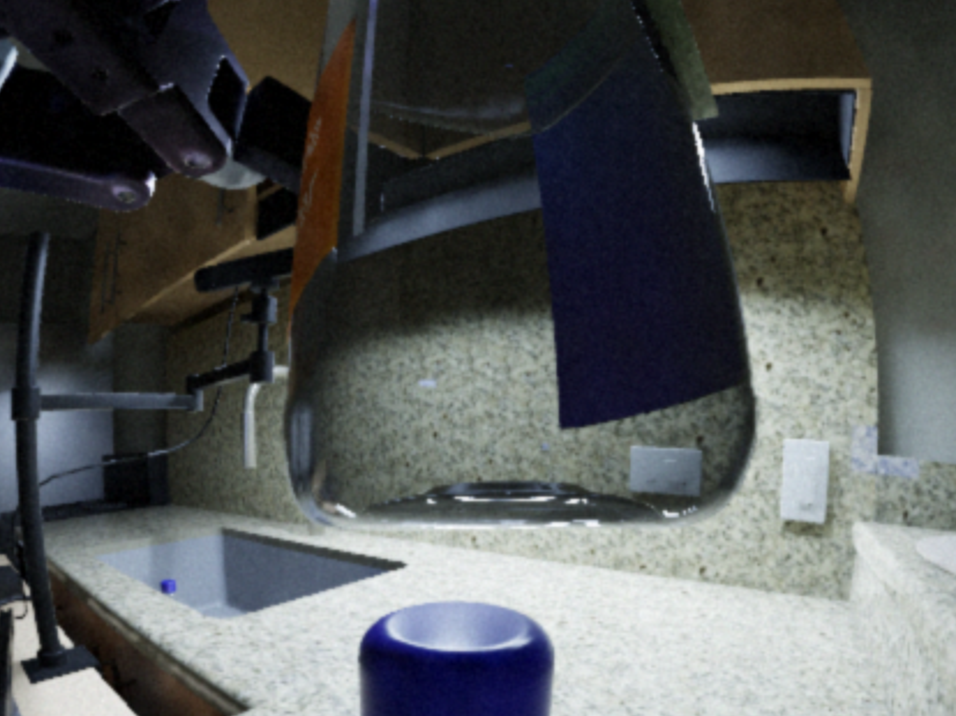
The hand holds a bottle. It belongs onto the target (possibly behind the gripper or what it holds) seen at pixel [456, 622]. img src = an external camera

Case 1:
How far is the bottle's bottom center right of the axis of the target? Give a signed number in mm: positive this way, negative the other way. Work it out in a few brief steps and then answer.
Bottom at [506, 528], target at [456, 622]
Gap along the axis ≈ 15.2 mm
Pushed straight on, it lands at [503, 630]
Its miss has a component of 46.3 px right
Scale that way ≈ 6.64 px/mm
Offset = 46.3 / 6.64 = 7.0 mm
=> 7.0
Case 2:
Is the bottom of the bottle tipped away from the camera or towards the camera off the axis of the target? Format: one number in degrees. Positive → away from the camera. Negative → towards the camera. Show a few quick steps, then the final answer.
If it were straight, the bottle would be seen about 80° from end-on
It's seen about 90° from end-on
Its back end leans 90 - 80 = 10° away from the camera, so its bottom points towards the camera
=> -10
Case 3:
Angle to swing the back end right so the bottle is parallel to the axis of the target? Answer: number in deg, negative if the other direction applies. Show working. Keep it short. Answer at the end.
Bottom at [506, 528]
50 mm back along its center line: [494, 215]
If it were straight, that would be at [500, 189]
The difference has a component of 5.3 px left
At about 6.54 px/mm, that's 5.3 / 6.54 = 0.8 mm
Its back end leans asin(0.8 / 50) = 1° that way, so its bottom points right
=> 1
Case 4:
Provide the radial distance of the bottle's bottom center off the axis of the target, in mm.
7.5 mm
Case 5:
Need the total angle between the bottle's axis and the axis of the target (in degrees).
10°
